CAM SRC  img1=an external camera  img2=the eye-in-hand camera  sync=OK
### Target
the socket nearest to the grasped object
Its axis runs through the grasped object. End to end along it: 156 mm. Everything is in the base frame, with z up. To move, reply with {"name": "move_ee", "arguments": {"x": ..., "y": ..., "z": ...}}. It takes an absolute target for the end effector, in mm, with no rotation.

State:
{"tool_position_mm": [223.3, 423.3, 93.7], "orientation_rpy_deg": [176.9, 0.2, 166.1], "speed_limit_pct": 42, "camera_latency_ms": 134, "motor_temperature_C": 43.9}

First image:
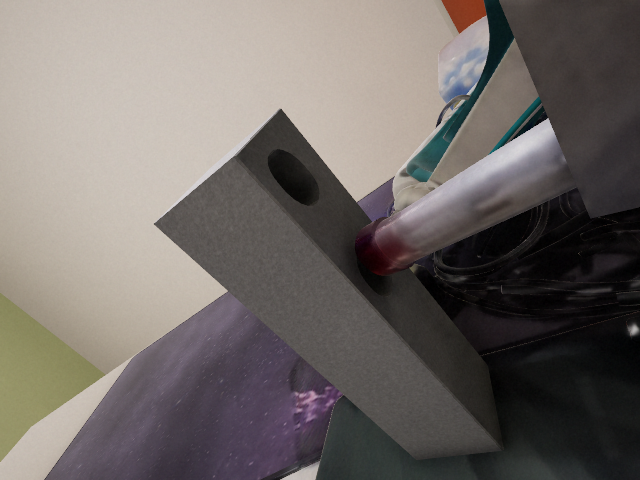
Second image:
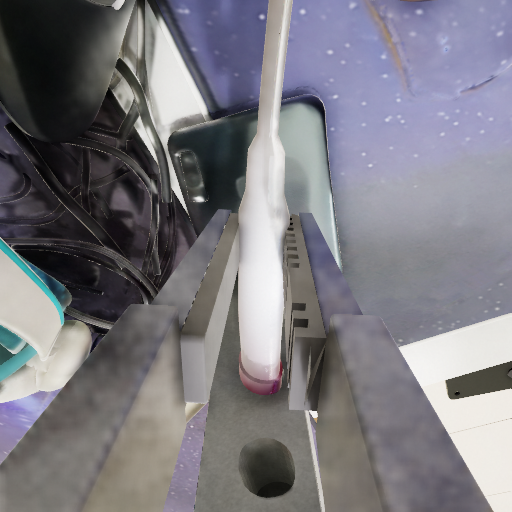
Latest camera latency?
134 ms
